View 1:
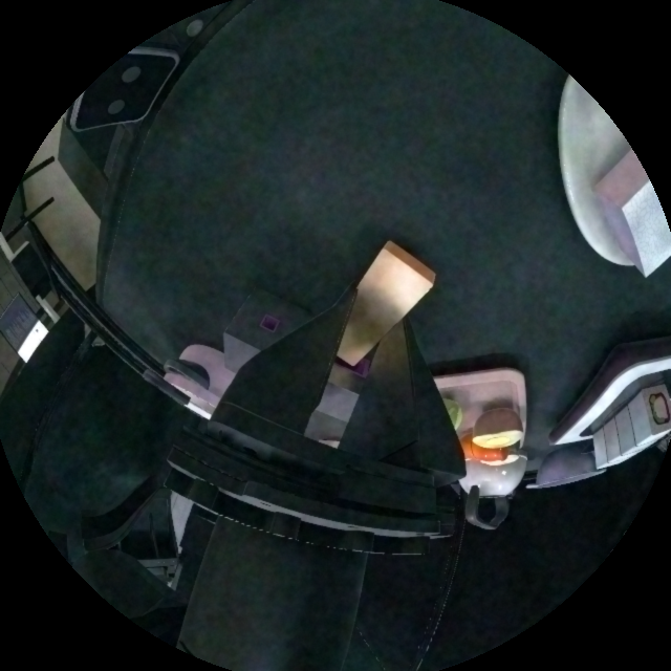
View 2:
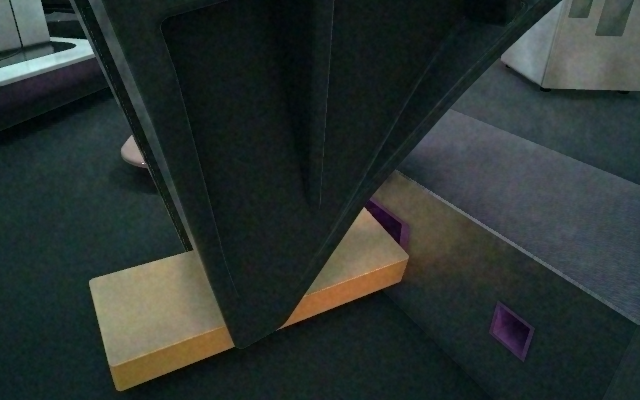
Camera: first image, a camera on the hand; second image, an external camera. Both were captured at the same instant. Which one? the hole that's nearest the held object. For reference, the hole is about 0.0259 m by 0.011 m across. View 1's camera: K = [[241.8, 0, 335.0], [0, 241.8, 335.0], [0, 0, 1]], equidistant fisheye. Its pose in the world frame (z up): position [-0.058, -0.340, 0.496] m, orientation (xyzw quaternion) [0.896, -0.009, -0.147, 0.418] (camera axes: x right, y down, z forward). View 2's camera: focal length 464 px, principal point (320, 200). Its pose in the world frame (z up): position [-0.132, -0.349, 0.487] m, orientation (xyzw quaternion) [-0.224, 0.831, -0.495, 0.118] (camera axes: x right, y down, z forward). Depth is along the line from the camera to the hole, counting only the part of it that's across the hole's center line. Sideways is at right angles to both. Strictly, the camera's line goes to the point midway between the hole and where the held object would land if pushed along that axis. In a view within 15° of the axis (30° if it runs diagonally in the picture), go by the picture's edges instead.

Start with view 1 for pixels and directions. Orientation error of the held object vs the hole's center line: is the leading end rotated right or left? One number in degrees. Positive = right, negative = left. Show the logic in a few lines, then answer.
Leading end at (339, 350)
50 mm back along its center line: (380, 299)
If it were straight, that would be at (382, 300)
The difference has a component of 2.1 px left
At about 2.17 px/mm, that's 2.1 / 2.17 = 1.0 mm
Its tail end leans asin(1.0 / 50) = 1° that way, so its leading end points right
Answer: 1

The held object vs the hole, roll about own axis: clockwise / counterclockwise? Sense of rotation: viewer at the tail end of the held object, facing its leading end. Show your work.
Across its leading end, its midline runs from (323, 338) to (356, 361)
Matched to the hole, that would run from (321, 341) to (357, 358)
So it's rolled about 11° clockwise
Answer: clockwise

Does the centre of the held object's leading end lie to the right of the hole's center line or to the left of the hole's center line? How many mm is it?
left, 6.7 mm

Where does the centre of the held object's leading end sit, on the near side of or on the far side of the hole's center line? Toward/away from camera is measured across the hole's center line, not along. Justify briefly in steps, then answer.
View 1: leading end at (339, 350), hole at (346, 359)
View 2: leading end at (380, 240), hole at (372, 219)
Let g be the gap along the axis, d the offset away from view 1's camera, and s the offset to the right in view 1
s ≈ -6.7 mm
In view 1 it looks 1.3 mm out along the axis: 0.59 g + 0.81 d + 0.03 s = 1.3
In view 2 it looks -0.6 mm out along the axis: 0.85 g + 0.45 d + 0.27 s = -0.6
Solving: g = 0.7 mm, d = 1.3 mm
Answer: far side

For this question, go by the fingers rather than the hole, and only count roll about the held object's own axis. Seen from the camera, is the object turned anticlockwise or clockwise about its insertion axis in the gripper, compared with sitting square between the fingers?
Clockwise

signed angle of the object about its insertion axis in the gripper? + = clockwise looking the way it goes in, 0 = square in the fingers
+11°

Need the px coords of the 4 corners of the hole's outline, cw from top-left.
(329, 343), (365, 360), (362, 375), (324, 357)

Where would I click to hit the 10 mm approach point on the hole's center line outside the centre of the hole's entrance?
(353, 352)

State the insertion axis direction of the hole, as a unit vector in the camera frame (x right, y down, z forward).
[-0.38, 0.50, 0.78]

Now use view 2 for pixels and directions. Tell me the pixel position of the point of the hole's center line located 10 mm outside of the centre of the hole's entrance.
(343, 227)

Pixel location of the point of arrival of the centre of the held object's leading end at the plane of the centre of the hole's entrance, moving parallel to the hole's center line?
(383, 239)

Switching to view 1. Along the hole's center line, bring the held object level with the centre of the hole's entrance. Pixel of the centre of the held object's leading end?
(339, 350)
